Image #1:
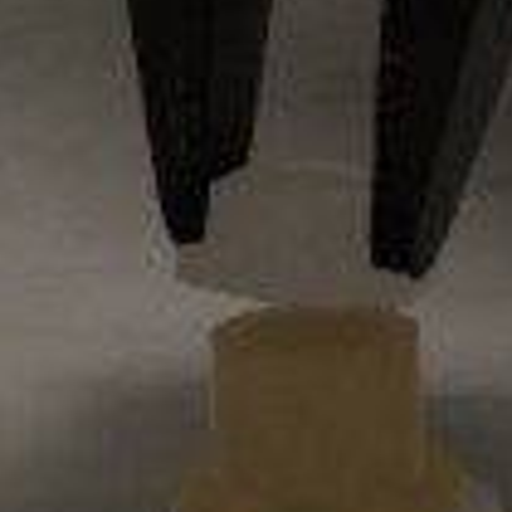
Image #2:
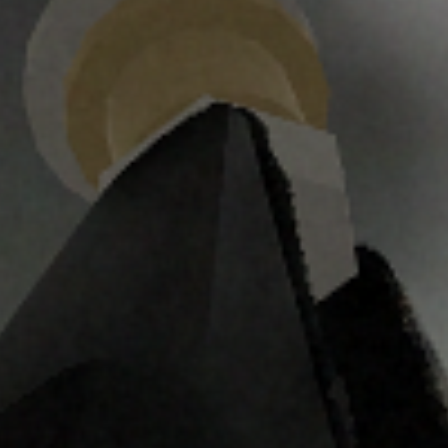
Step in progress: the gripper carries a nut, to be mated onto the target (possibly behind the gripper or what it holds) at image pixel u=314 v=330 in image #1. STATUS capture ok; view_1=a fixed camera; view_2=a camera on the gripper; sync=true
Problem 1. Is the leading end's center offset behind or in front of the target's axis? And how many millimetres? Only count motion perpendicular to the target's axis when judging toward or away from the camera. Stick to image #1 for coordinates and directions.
Behind, 0.3 mm

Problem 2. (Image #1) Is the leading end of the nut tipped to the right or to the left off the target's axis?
Left

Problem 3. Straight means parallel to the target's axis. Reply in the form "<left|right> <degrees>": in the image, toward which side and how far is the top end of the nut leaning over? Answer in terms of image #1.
right 6

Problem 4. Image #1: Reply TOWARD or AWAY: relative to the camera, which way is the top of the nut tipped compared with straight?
AWAY

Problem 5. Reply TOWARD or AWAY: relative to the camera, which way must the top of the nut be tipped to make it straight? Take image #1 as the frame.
TOWARD
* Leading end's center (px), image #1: [306, 284]
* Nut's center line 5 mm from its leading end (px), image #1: [315, 179]
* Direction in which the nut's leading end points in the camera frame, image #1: [-0.05, 0.96, 0.29]
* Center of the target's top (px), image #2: [221, 181]
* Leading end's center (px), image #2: [230, 211]
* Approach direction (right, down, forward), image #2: [-0.22, -0.55, 0.81]
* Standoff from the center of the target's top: 2.1 mm
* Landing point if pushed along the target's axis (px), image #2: [223, 188]
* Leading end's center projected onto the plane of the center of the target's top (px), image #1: [308, 328]
